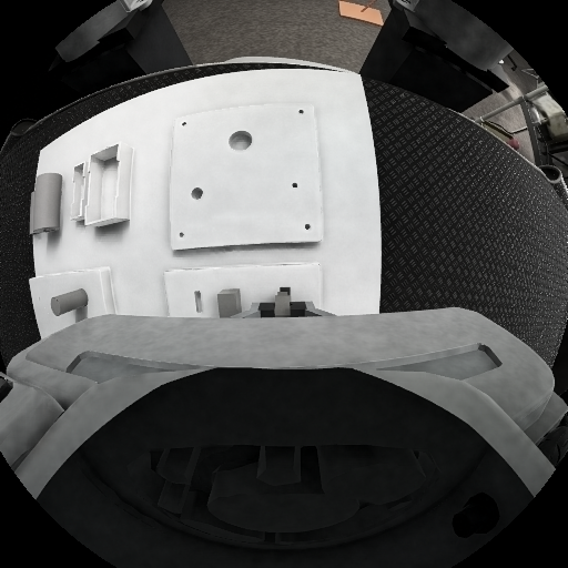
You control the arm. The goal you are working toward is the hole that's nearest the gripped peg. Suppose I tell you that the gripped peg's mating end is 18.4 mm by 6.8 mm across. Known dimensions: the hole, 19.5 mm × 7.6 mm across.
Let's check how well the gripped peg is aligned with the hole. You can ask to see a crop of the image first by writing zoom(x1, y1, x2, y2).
zoom(220, 240, 340, 360)
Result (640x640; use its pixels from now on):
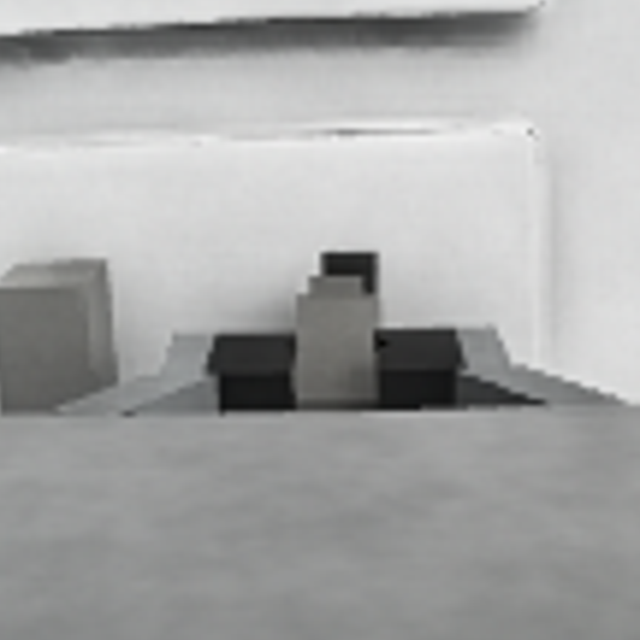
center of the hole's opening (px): [351, 323]
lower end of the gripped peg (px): [335, 340]
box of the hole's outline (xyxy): [320, 250, 382, 394]
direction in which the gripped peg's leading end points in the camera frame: [-0.01, -0.35, 0.94]
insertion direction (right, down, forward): [-0.02, -0.18, 0.98]
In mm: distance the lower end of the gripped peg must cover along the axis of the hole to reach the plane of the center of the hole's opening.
Hard to tell from nearly end-on: probably 0 to 12 mm. A side view would help.
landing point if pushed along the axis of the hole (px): [335, 336]
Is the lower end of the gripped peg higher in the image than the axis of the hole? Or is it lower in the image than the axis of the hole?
lower
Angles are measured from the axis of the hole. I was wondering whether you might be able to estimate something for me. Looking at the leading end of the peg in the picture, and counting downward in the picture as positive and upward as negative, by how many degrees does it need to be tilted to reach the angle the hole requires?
+10°
